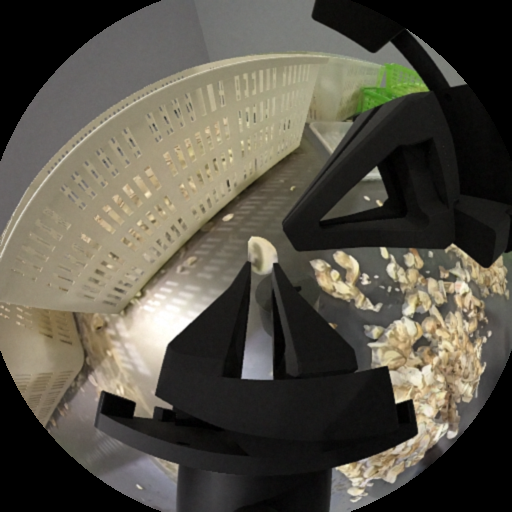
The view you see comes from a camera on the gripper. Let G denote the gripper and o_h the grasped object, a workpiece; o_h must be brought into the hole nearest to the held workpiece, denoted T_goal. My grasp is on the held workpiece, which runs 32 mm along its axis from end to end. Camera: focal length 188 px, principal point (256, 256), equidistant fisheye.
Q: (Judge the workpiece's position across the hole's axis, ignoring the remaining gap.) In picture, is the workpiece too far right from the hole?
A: No

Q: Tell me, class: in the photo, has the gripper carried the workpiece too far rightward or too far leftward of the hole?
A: It has carried it too far leftward.

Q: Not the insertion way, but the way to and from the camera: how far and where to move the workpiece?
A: 5.6 mm farther from the camera

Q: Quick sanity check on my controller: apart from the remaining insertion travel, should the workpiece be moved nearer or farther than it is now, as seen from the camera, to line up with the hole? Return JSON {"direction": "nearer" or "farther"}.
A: {"direction": "farther"}

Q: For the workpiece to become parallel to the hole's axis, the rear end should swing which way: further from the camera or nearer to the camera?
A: further

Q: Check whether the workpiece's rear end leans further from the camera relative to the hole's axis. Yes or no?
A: no

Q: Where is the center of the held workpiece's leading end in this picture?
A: (264, 273)

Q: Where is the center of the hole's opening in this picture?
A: (287, 290)

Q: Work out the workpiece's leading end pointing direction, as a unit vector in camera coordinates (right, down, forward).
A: [0.14, 0.70, 0.70]

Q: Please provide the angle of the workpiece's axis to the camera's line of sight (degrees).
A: 40

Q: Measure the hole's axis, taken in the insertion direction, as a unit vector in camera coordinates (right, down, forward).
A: [0.16, 0.81, 0.56]

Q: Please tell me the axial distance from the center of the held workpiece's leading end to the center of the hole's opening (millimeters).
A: 23.4

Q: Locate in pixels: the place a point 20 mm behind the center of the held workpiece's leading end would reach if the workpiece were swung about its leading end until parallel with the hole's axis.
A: (260, 248)

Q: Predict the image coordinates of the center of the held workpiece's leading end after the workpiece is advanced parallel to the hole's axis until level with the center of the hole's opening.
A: (269, 298)
